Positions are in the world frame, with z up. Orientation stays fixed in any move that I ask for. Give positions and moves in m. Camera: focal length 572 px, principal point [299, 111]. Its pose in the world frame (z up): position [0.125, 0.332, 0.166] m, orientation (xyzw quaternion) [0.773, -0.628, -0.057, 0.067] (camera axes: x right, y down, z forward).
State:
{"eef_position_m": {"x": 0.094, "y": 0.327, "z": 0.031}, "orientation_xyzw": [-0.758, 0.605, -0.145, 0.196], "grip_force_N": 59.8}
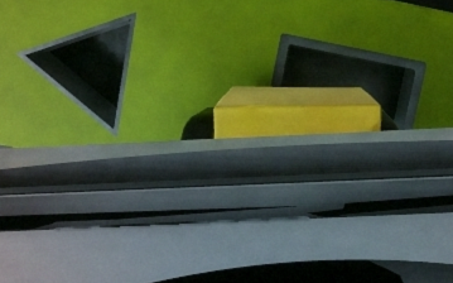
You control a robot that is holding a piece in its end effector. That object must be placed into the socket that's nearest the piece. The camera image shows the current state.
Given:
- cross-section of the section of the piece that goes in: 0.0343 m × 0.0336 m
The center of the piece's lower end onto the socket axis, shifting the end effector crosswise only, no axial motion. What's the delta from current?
{"x": 0.009, "y": -0.010, "z": 0.000}
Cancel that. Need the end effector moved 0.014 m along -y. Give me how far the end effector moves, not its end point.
{"x": 0.000, "y": -0.014, "z": 0.000}
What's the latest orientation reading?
[-0.758, 0.605, -0.145, 0.196]
